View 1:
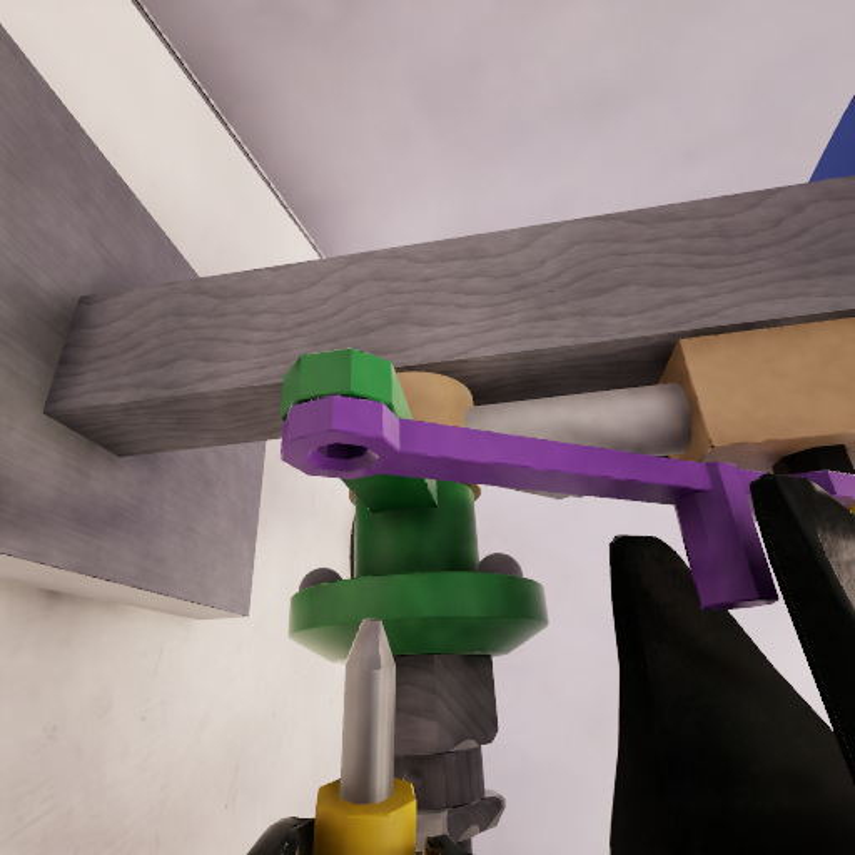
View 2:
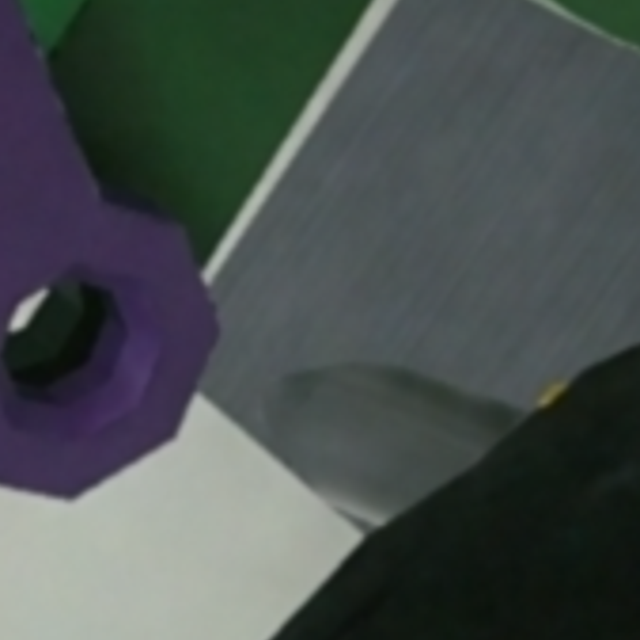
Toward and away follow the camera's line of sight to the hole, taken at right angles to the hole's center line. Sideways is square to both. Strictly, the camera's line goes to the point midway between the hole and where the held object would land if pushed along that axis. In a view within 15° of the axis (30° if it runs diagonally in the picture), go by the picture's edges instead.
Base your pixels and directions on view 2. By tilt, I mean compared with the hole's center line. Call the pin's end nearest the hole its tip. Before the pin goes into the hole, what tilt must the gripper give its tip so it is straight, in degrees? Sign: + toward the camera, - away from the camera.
-3°
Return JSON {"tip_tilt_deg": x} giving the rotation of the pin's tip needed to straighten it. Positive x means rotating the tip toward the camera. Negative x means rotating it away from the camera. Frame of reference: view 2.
{"tip_tilt_deg": -3}
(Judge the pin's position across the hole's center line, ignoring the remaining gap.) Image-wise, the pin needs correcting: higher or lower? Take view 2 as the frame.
Lower
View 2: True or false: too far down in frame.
False
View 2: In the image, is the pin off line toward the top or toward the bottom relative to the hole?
Toward the top
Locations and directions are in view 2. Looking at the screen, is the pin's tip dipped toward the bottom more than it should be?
Yes
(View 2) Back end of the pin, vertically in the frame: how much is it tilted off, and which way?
12°, up
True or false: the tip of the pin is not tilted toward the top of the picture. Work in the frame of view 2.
True
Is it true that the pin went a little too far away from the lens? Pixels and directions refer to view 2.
No
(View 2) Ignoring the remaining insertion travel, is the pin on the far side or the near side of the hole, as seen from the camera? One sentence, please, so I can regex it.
It is on the near side.
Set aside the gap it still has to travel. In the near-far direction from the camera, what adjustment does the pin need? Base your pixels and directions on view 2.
Move it farther from the camera.
